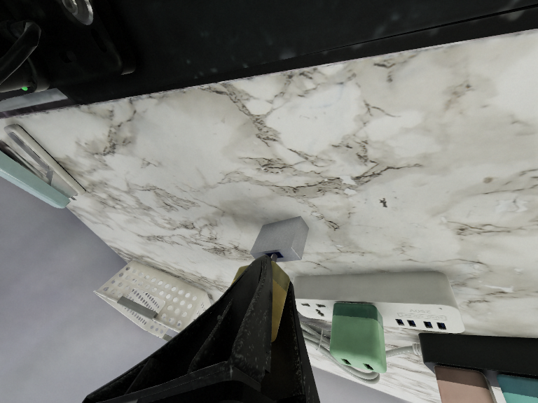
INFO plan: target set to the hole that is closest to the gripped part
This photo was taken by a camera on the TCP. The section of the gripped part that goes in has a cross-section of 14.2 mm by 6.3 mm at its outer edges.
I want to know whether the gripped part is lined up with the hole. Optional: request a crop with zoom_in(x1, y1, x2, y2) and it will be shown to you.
zoom_in(210, 210, 310, 310)
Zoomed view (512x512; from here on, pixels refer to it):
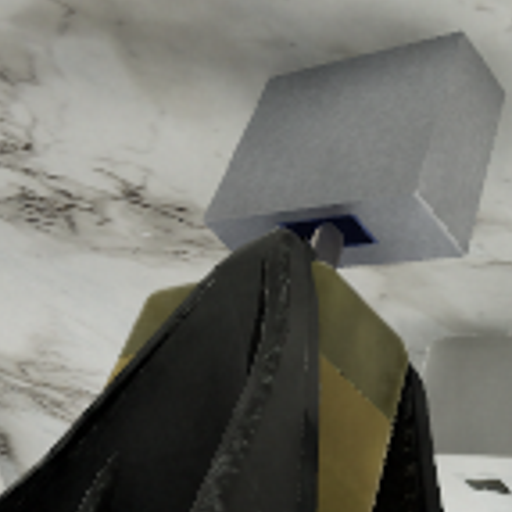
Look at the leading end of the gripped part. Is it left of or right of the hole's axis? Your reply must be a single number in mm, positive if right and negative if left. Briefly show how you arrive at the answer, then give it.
Leading end at [305, 234], hole at [327, 233]
Gap along the axis ≈ 1.6 mm
Pushed straight in, it lands at [308, 226]
Its miss has a component of 20.2 px left
Scale that way ≈ 5.78 px/mm
Offset = 20.2 / 5.78 = 3.5 mm
Final answer: -3.5
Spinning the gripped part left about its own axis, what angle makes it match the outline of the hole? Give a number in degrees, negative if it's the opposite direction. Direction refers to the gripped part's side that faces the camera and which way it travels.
-4
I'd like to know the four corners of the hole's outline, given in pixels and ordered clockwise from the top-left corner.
[281, 224], [351, 215], [374, 242], [304, 250]
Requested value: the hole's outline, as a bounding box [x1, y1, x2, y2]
[281, 215, 374, 250]
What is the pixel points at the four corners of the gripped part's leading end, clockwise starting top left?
[266, 231], [327, 217], [345, 236], [284, 250]
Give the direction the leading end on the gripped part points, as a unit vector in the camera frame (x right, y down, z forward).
[0.30, -0.62, 0.73]
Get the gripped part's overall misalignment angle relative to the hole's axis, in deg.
2°
